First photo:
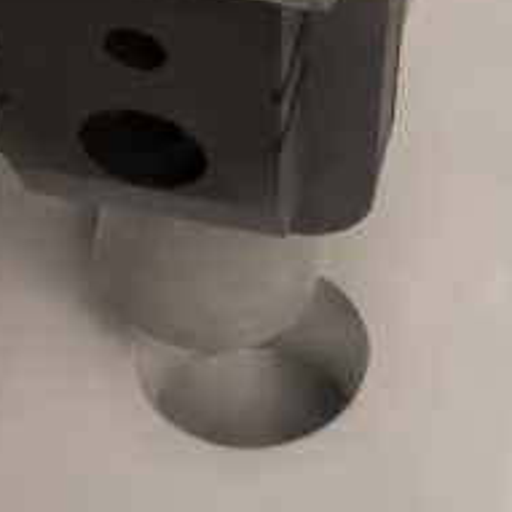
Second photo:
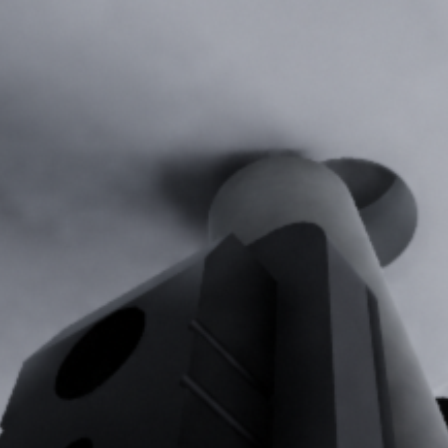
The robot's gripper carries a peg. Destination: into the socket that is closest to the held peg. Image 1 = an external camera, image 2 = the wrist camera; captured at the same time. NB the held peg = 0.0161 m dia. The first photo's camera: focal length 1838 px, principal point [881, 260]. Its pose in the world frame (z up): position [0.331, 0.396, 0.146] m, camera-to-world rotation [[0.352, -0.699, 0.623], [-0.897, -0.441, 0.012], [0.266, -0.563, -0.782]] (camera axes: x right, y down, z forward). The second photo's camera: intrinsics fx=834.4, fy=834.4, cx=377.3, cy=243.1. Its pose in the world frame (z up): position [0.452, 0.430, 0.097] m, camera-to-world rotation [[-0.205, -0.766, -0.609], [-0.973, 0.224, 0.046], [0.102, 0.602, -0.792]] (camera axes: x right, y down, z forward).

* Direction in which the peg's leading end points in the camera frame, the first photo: [-0.41, 0.54, 0.74]
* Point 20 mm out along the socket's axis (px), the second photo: [358, 344]
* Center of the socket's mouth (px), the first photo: [253, 348]
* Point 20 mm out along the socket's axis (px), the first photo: [253, 193]
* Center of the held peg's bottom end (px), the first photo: [207, 263]
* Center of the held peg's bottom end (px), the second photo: [282, 220]
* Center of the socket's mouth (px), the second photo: [343, 222]
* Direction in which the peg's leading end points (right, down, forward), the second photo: [-0.22, -0.52, 0.83]
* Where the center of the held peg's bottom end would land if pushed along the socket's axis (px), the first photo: [207, 279]
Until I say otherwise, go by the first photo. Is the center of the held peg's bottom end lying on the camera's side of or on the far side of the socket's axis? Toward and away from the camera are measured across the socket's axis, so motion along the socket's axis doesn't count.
Far side
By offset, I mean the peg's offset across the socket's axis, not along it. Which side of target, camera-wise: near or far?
Far.
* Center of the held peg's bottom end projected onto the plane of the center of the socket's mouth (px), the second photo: [282, 209]
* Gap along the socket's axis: 2.1 mm
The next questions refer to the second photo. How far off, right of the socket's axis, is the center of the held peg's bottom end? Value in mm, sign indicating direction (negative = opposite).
-6.8
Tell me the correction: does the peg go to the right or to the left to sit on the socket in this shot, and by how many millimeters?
To the right, 6.8 millimeters
